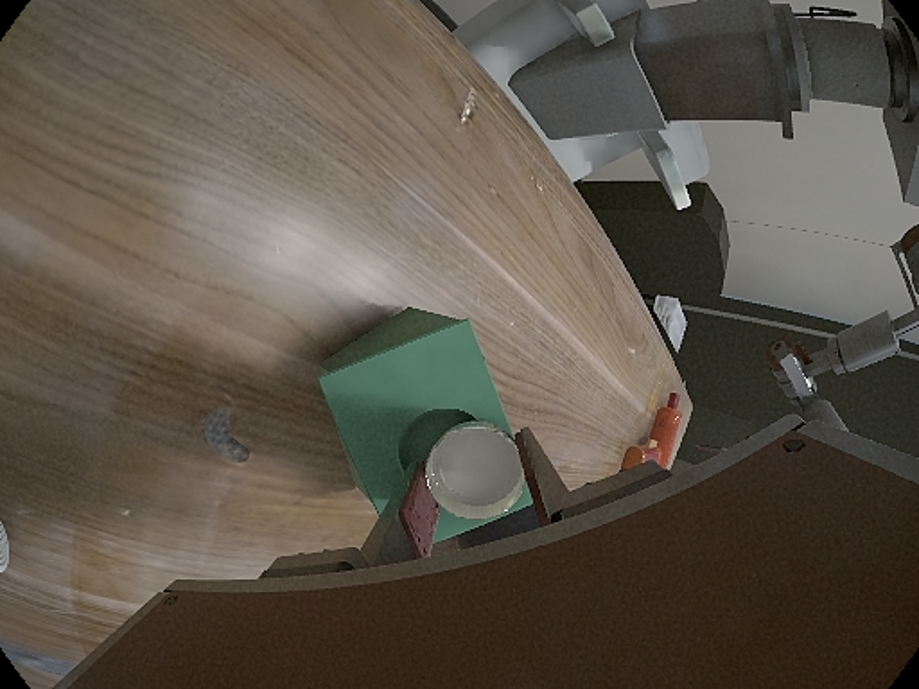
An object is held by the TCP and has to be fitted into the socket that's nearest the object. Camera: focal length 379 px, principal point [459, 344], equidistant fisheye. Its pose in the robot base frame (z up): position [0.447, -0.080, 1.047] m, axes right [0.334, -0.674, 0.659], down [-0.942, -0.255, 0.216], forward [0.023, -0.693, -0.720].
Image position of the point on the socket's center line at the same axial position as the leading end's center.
[446, 458]

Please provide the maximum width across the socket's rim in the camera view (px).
96 px

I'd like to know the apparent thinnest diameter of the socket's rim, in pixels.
90 px

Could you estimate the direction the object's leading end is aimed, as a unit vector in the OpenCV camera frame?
[0.09, 0.02, 1.00]

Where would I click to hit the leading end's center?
[476, 464]

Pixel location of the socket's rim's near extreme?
[428, 411]

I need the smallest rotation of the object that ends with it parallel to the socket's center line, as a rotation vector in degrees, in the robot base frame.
[12, 2, -1]

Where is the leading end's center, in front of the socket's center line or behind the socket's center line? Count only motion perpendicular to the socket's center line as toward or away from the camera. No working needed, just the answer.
behind

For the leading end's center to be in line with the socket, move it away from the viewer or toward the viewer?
toward

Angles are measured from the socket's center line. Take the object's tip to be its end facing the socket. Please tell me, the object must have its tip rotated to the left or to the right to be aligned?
To the left.

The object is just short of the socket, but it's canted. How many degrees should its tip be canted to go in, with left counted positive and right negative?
+10°

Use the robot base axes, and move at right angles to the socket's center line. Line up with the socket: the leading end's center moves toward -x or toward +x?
-x

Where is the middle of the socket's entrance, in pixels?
[445, 455]

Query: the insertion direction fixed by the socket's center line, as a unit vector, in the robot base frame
[0.00, -0.61, -0.79]

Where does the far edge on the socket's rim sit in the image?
[461, 495]

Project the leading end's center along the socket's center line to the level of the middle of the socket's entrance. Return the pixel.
[475, 460]
